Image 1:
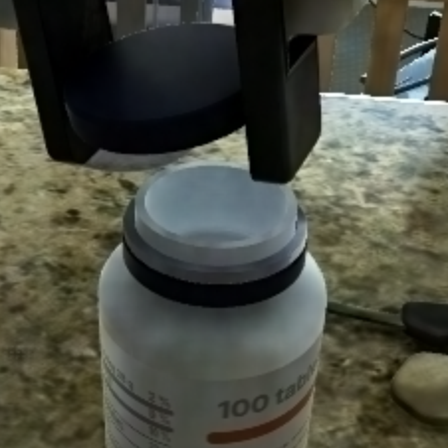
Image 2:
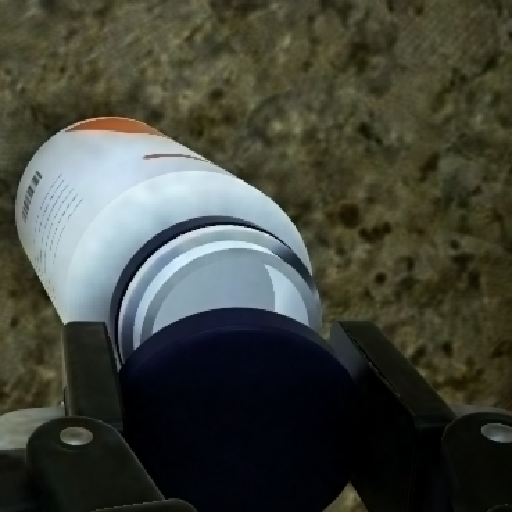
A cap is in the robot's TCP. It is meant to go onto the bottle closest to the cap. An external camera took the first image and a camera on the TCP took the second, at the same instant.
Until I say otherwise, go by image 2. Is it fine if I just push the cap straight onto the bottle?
Not yet. Swing the cap's tail end 8° right and 8° up in the image, pivoting on its leading end. Move the cap 0.8 cm right and 0.4 cm up in the image. Then slide it straight on.
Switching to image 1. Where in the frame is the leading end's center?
(171, 98)
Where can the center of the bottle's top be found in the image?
(216, 200)
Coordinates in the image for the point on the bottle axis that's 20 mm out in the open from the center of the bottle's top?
(220, 111)
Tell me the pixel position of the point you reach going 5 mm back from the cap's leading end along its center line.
(166, 74)
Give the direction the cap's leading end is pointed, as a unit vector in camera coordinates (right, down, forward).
[0.18, 0.78, 0.60]
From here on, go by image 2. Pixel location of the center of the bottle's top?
(230, 337)
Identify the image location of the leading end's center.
(228, 417)
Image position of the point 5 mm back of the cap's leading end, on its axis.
(235, 436)
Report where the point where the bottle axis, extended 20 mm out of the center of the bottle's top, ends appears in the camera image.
(274, 383)
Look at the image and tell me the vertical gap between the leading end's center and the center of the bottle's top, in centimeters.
2.3 cm
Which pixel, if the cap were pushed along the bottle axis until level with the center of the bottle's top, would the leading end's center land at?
(184, 361)
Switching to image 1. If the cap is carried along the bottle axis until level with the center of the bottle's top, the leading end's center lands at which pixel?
(170, 200)
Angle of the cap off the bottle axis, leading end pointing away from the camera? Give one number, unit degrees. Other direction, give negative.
4
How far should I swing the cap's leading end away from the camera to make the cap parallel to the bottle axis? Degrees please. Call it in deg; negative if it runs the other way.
-4
